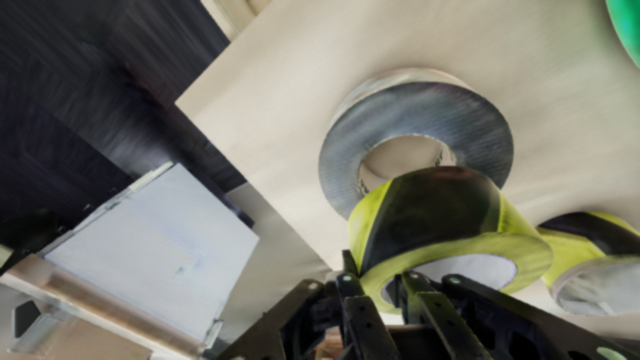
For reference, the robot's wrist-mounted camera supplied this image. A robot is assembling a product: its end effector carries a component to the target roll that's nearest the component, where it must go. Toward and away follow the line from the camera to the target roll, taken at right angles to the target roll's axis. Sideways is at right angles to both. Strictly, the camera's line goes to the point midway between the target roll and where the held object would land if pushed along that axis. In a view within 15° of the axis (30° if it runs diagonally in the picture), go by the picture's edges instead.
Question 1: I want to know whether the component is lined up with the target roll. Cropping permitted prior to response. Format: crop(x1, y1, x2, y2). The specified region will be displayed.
crop(240, 10, 560, 330)
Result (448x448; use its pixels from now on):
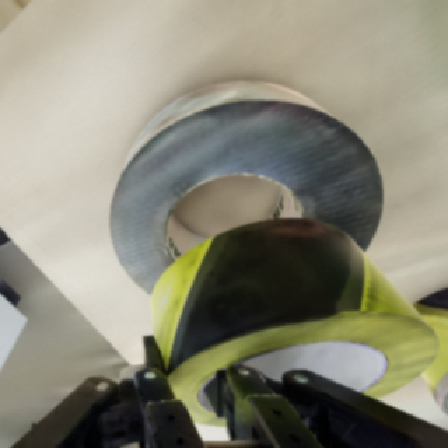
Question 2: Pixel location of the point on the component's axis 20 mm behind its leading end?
(263, 326)
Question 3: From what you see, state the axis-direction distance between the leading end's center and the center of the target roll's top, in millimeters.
15.2
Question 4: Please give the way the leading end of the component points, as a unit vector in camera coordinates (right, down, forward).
[-0.02, -0.68, 0.74]
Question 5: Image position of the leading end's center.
(249, 294)
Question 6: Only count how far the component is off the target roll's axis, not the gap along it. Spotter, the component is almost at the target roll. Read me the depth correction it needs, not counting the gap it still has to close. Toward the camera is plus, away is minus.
+32.5 mm
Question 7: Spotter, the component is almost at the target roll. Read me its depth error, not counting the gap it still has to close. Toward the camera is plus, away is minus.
-32.5 mm
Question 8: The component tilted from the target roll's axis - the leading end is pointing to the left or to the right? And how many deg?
9° left
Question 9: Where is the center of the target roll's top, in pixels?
(228, 235)
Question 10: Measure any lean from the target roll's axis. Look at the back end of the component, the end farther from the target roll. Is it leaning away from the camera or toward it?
Away
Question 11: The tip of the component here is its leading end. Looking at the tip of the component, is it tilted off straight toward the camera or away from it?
Toward
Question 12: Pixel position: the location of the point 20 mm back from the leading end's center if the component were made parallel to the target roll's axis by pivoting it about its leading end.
(256, 323)
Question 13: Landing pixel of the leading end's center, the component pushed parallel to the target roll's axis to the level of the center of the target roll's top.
(245, 276)
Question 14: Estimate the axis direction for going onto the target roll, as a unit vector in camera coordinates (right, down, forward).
[0.19, -0.59, 0.79]
